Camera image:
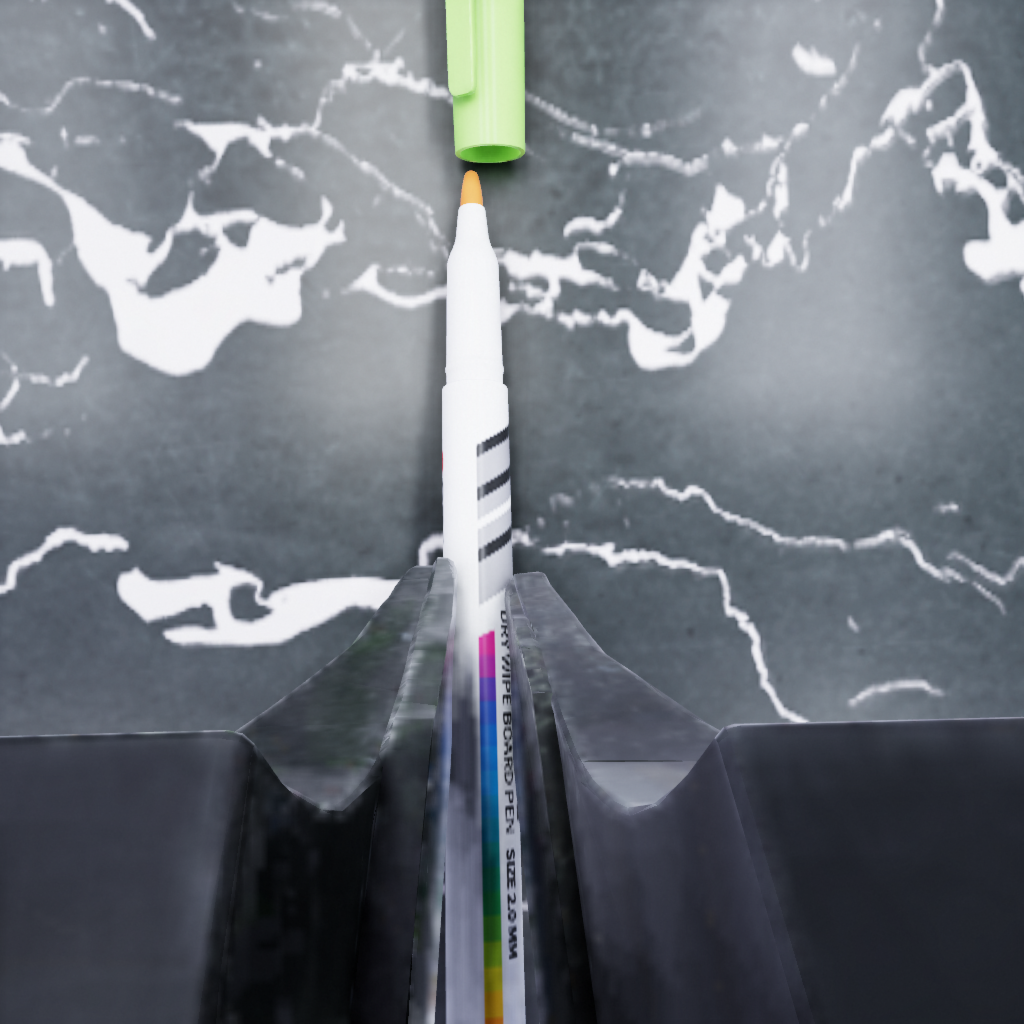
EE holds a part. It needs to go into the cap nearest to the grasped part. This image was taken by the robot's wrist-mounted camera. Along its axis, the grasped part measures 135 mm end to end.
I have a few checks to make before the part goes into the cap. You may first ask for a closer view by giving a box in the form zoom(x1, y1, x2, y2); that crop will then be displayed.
zoom(330, 60, 630, 360)
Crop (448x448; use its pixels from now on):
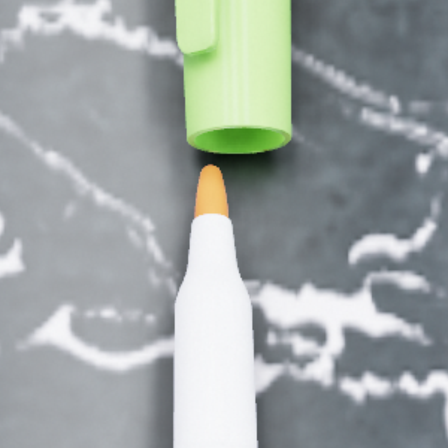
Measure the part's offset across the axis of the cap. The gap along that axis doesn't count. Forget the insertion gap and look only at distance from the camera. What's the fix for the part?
Move it toward the camera.
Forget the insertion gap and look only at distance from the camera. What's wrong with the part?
Too far from the camera.
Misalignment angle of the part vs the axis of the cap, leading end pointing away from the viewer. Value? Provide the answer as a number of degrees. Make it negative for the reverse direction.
15.8
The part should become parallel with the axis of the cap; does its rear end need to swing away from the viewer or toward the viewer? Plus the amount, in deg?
Away, 15.8°
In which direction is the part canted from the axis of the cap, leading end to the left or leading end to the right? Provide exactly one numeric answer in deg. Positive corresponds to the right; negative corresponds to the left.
0.5
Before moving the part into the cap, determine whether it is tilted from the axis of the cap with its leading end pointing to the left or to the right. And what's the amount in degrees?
Right, 0.5°
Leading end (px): (210, 166)
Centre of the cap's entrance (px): (239, 140)
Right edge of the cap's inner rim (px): (284, 139)
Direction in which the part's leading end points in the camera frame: [-0.02, -0.98, 0.20]
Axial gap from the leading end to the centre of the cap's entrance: 1.8 mm
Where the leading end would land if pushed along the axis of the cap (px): (210, 149)
